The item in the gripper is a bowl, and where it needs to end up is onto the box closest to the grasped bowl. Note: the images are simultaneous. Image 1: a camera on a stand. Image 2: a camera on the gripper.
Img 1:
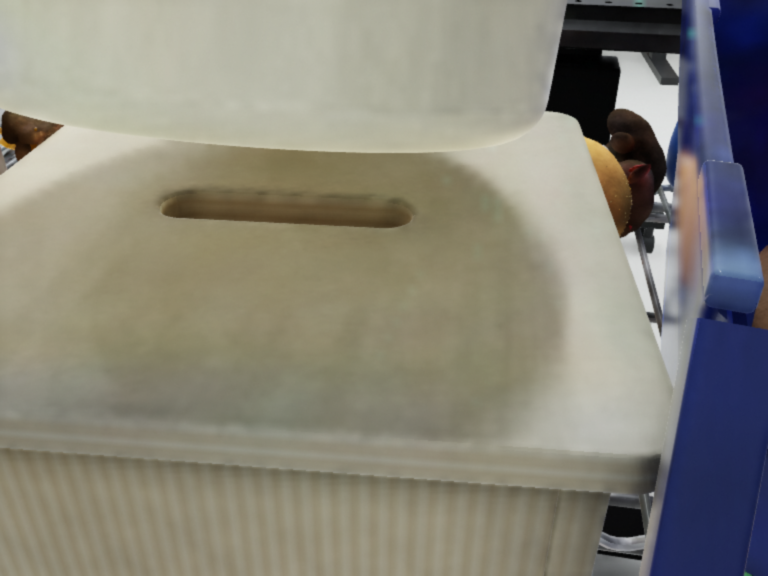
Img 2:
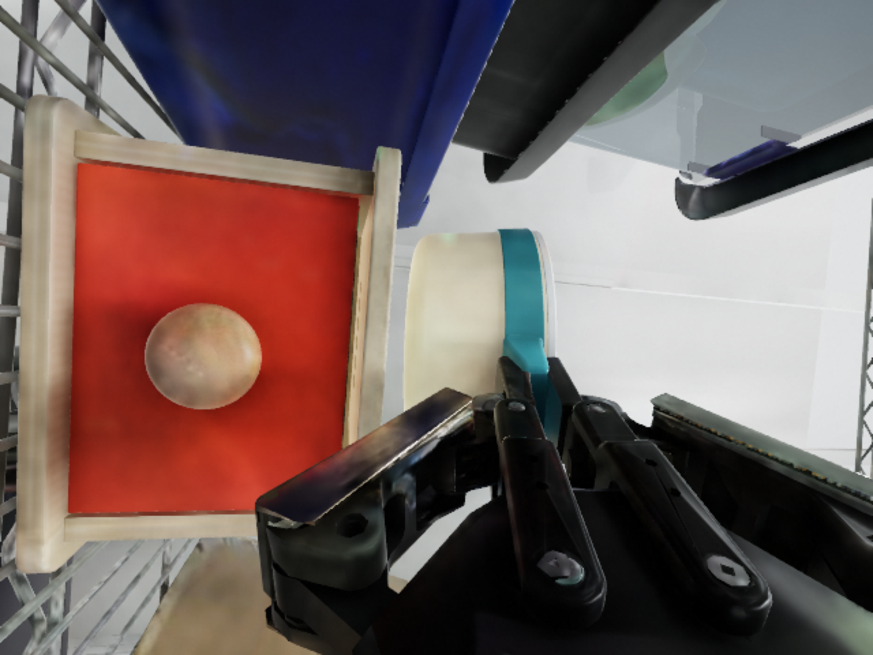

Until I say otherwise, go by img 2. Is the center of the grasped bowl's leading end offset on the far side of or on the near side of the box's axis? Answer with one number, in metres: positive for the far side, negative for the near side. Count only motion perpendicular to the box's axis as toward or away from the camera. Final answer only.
0.000
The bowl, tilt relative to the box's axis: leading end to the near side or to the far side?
far side
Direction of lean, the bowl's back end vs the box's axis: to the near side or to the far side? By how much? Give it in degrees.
near side, 14°
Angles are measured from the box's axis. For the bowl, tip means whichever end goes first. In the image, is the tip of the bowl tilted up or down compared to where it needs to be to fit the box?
down
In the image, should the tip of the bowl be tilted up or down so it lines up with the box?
up
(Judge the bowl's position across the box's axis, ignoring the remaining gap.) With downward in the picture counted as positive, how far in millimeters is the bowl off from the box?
+3 mm
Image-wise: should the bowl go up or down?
Up
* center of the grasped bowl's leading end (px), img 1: (265, 113)
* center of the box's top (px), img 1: (286, 206)
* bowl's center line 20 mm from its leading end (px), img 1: (269, 17)
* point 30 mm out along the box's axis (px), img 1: (277, 78)
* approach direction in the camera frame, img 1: [-0.01, 0.85, 0.53]
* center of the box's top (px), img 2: (373, 339)
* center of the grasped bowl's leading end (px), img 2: (414, 348)
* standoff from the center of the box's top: 0.022 m
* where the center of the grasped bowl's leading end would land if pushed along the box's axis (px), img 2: (373, 346)
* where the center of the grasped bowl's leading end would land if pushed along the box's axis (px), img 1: (273, 204)
